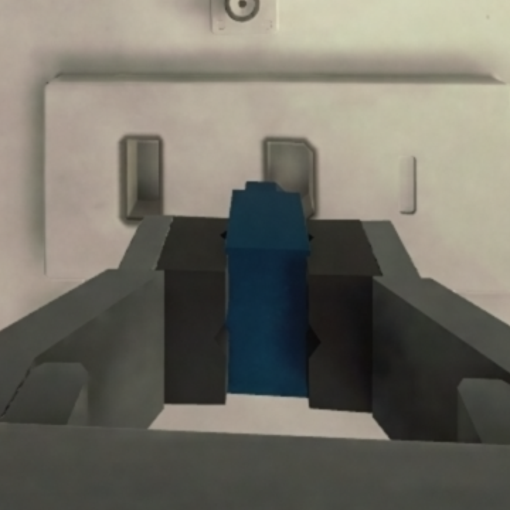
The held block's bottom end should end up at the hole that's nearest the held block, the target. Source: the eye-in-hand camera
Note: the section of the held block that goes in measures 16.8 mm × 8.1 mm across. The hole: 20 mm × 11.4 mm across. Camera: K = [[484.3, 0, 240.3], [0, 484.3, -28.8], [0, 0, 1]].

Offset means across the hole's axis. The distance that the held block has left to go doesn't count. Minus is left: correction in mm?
6.0 mm
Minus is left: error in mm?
-6.0 mm
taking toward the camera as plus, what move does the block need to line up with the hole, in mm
-3.6 mm
